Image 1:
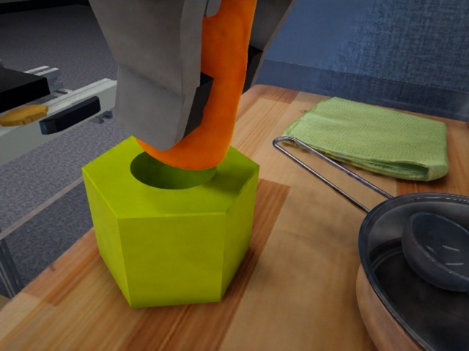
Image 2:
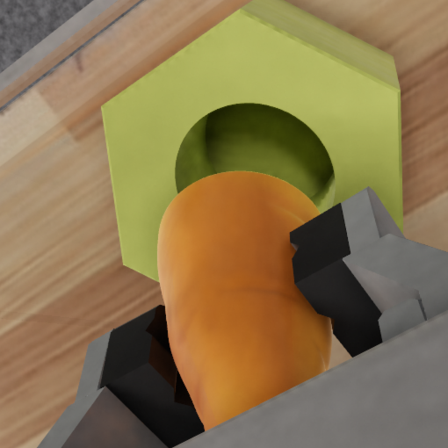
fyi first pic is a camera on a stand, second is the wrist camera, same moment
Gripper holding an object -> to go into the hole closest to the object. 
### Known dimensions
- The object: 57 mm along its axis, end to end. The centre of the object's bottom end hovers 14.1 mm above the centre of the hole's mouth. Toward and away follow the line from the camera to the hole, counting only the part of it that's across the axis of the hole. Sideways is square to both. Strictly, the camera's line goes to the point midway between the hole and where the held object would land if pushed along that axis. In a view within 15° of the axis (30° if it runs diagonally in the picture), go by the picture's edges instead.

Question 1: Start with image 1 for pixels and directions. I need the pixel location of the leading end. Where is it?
(181, 141)
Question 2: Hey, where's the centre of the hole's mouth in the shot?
(174, 165)
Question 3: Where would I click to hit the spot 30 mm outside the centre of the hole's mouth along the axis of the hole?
(171, 88)
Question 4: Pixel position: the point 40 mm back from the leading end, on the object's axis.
(212, 23)
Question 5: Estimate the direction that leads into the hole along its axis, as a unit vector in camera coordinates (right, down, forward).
[-0.07, 0.83, 0.55]
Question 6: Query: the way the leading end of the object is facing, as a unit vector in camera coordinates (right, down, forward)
[-0.30, 0.74, 0.60]
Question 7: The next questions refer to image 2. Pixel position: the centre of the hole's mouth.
(253, 183)
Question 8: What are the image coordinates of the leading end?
(243, 243)
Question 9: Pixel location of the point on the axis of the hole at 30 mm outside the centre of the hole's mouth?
(231, 235)
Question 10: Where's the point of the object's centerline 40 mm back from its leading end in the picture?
(247, 394)
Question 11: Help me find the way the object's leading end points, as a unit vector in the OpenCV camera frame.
[-0.04, -0.54, 0.84]
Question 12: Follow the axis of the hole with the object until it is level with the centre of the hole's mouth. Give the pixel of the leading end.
(252, 219)
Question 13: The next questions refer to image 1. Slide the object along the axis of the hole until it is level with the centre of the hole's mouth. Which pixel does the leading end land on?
(182, 175)
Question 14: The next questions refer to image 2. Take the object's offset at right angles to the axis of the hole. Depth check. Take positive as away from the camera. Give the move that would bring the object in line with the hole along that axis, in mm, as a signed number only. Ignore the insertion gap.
-7.0
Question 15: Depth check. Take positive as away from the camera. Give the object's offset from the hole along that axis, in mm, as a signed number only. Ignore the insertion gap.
+7.0
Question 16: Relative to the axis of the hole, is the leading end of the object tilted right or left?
Left
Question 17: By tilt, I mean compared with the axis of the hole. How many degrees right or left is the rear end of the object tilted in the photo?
12° right.
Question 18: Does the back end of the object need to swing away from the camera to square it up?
No
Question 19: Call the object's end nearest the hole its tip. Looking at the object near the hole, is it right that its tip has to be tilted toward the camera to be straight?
No
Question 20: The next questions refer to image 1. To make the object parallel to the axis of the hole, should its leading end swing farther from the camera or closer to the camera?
Closer
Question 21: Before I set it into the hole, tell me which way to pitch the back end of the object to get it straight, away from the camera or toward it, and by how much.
Away from the camera by 8°
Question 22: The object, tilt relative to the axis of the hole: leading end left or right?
Left
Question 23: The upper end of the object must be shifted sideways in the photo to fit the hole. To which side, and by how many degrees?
Left, 13°
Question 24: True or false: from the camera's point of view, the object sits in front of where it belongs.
True
